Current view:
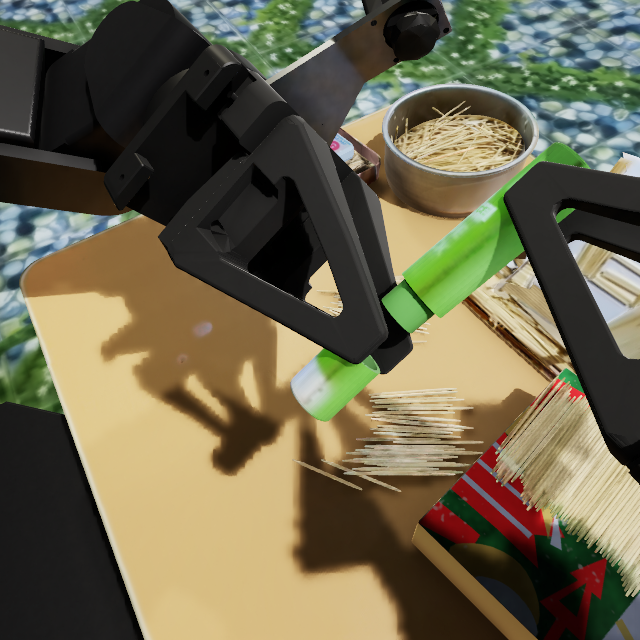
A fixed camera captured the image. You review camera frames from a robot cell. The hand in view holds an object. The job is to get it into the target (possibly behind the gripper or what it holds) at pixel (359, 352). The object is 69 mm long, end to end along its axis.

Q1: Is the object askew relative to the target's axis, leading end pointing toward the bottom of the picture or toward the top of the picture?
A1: up
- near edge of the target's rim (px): (355, 356)
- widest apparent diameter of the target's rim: 49 px
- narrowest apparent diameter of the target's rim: 10 px
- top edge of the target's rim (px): (342, 334)
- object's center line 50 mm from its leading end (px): (524, 209)
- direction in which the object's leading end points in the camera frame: [-0.73, 0.64, 0.25]
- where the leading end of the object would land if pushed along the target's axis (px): (359, 352)
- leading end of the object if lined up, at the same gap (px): (397, 316)
